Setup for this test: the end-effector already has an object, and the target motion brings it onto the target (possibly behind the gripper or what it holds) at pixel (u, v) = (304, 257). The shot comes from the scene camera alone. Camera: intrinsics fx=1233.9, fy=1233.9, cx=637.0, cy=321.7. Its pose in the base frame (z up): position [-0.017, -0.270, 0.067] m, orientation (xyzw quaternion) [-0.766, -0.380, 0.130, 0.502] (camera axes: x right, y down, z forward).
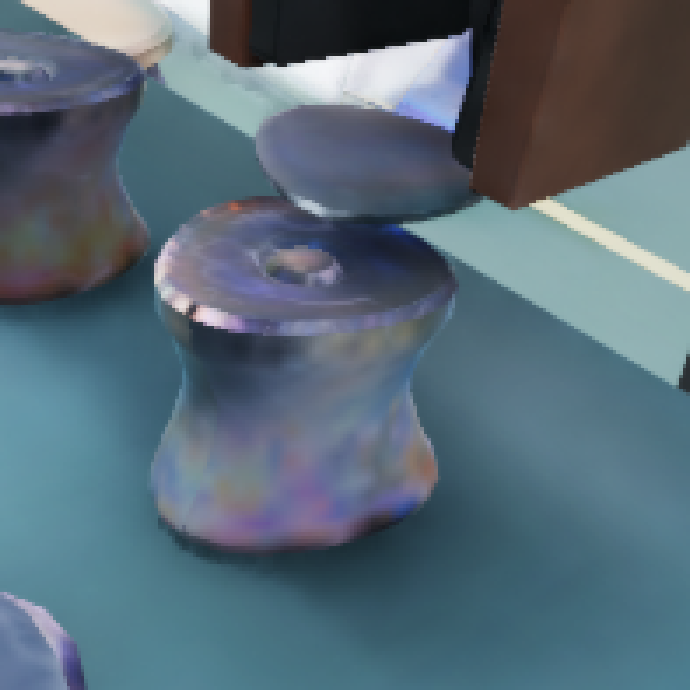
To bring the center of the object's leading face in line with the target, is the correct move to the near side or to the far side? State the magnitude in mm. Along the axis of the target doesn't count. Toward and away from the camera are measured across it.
near side, 6.2 mm
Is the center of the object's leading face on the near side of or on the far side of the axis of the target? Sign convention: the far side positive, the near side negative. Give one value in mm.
6.2
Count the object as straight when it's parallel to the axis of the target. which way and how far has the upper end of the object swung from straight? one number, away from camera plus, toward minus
-3°
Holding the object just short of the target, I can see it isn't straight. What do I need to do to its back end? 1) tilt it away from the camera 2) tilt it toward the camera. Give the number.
1
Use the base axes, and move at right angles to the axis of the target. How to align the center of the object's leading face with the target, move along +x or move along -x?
+x
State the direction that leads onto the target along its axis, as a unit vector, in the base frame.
[0.00, 0.00, -1.00]
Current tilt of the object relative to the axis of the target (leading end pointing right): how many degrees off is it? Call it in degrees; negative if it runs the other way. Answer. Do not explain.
-2
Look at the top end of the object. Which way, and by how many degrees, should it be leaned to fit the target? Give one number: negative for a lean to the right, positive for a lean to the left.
+2°
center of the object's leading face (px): [373, 168]
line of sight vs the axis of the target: 63 degrees
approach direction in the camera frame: [-0.18, 0.87, 0.46]
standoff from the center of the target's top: 5.6 mm
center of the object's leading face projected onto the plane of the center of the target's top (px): [367, 229]
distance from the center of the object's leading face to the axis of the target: 7.8 mm
